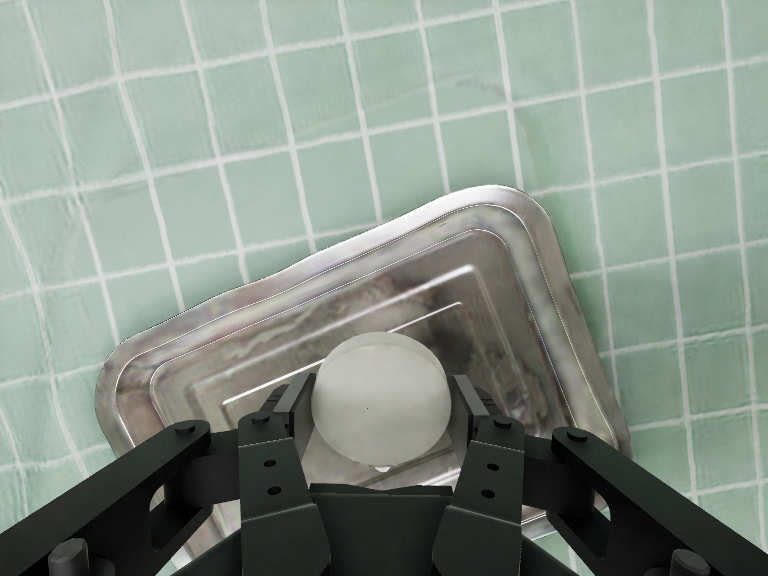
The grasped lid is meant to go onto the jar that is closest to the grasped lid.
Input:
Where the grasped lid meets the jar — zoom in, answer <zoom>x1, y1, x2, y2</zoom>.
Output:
<zoom>160, 240, 480, 560</zoom>
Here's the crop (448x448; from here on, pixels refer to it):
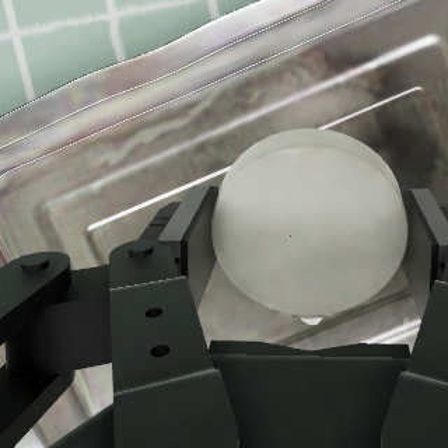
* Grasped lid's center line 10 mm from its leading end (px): (309, 233)
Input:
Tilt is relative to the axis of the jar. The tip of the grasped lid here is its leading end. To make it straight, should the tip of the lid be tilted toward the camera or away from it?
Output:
The tip should be tilted 11° away from the camera.
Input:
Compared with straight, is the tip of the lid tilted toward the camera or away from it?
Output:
The tip is tilted 11° toward the camera.
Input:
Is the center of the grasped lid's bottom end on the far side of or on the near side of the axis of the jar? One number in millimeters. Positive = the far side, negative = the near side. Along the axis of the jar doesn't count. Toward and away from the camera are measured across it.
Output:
-18
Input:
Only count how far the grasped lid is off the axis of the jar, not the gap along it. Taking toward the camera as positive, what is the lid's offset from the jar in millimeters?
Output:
18 mm
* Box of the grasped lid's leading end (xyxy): [217, 128, 402, 288]
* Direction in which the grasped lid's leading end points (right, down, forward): [0.00, -0.30, 0.95]
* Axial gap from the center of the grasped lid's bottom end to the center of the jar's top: 13 mm
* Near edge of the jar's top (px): (307, 180)
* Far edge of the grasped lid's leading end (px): (311, 288)
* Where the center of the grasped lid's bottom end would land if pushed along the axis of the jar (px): (309, 195)
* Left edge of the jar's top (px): (235, 252)
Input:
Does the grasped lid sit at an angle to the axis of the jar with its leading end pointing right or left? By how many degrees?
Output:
Right, 1°
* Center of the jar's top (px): (308, 251)
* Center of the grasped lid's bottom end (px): (310, 212)
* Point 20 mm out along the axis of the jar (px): (308, 284)
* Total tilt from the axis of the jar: 11°
